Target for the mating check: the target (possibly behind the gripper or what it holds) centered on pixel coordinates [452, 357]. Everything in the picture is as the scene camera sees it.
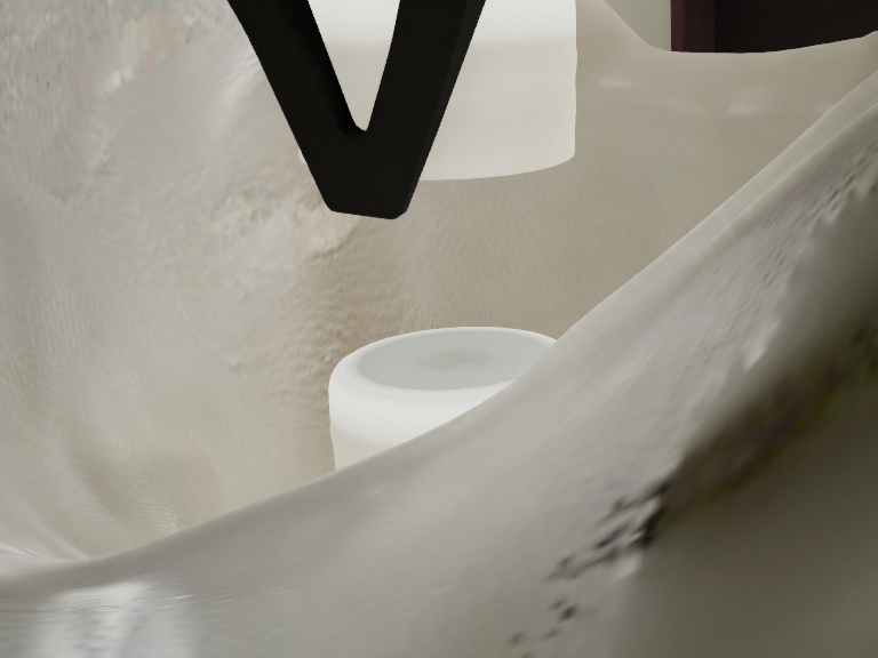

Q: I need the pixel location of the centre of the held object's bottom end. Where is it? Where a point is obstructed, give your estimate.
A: (436,151)

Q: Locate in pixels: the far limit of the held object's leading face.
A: (435,129)

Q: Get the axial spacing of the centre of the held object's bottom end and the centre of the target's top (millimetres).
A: 42.3 mm

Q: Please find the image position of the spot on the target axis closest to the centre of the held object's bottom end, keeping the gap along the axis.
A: (436,151)

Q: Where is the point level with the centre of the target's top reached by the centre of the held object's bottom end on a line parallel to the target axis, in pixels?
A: (452,356)

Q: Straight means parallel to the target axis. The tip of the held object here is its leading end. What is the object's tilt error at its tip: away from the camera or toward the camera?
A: The tip is off by 3° away from the camera.

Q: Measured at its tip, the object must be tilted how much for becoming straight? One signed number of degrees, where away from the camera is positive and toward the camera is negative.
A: -3°

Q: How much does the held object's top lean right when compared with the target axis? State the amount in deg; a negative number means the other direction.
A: 3
